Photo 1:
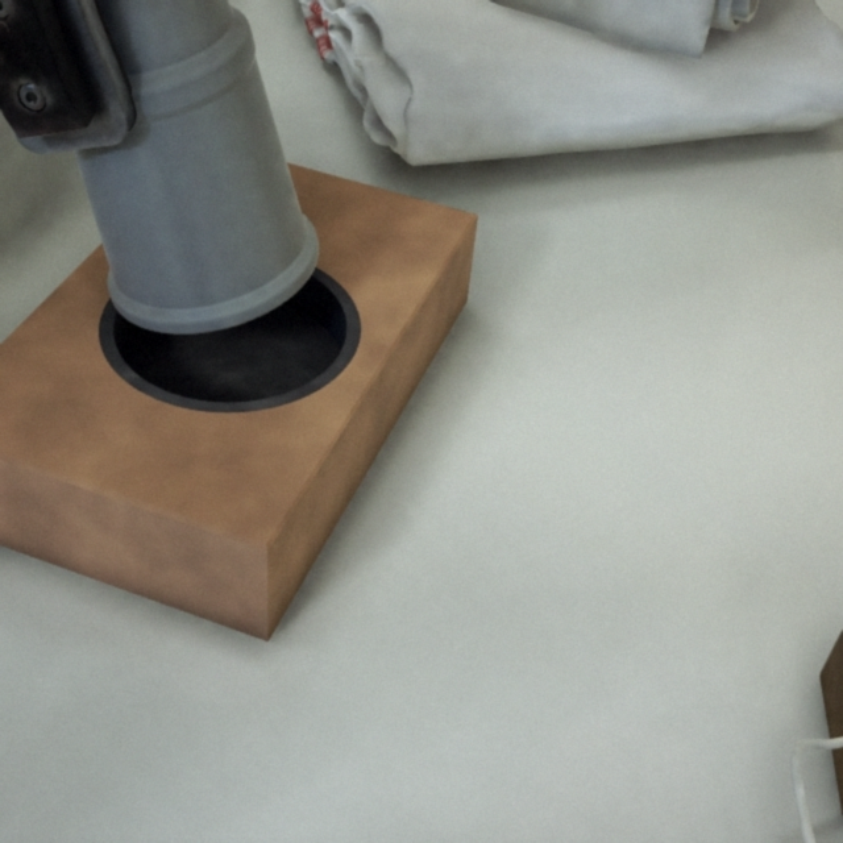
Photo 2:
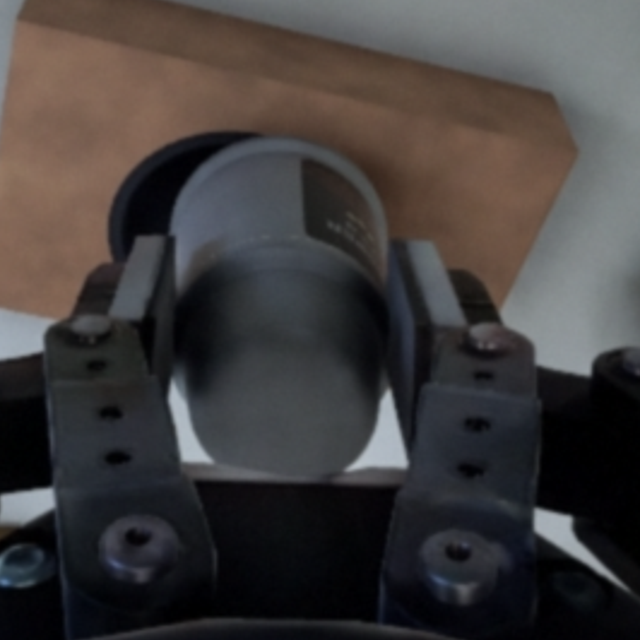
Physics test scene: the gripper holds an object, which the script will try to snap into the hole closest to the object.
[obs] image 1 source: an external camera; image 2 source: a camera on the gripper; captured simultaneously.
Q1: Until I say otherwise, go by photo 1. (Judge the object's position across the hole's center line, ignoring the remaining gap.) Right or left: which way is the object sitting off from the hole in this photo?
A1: left
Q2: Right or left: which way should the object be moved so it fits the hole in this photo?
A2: right
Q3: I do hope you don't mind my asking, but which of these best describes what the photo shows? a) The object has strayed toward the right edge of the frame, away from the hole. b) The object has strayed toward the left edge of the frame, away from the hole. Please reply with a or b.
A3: b
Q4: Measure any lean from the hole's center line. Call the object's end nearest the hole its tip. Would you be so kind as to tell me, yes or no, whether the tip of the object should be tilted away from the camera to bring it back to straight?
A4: Yes
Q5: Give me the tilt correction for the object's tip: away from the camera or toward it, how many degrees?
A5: Away from the camera, 3°
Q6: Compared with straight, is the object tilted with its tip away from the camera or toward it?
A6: It's tilted with its tip toward the camera.
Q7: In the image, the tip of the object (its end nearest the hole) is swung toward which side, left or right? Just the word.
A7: right
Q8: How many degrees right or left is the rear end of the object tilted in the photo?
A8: 13° left.
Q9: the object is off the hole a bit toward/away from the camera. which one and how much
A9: away, 10.8 mm
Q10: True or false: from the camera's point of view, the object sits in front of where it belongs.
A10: False
